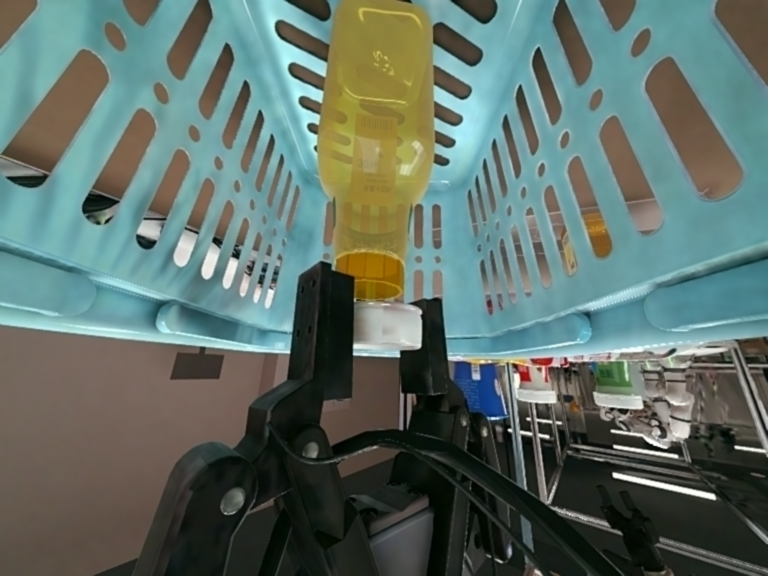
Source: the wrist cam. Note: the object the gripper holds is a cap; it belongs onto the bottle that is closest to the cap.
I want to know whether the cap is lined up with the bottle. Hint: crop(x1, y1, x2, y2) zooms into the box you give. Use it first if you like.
crop(300, 240, 460, 400)
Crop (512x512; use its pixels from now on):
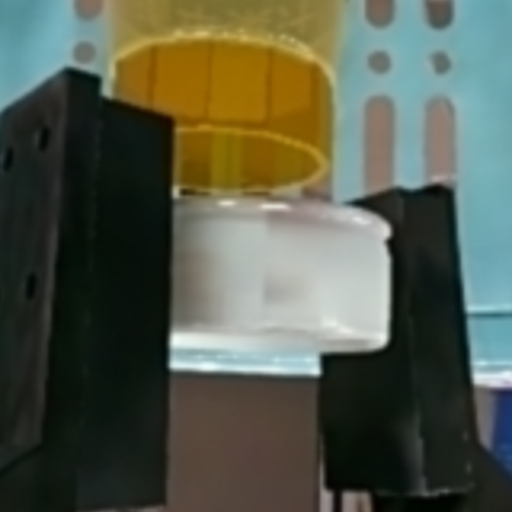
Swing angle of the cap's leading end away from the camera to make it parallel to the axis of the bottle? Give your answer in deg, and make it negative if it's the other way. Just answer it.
+0.6
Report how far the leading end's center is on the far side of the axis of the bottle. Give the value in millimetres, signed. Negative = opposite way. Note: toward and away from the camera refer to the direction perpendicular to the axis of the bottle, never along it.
+2.7
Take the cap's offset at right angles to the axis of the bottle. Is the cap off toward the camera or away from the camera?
away from the camera
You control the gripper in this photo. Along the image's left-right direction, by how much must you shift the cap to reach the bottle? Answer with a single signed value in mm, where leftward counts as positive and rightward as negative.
+5.9 mm
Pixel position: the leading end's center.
[255, 225]
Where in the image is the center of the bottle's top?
[217, 164]
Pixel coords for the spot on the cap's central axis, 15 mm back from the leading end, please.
[251, 329]
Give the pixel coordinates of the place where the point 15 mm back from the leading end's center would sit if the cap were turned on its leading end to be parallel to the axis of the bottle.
[250, 329]
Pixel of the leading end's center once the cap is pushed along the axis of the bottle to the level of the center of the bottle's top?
[257, 171]
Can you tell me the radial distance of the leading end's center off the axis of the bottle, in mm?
6.5 mm
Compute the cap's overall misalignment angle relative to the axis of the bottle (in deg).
0.6°
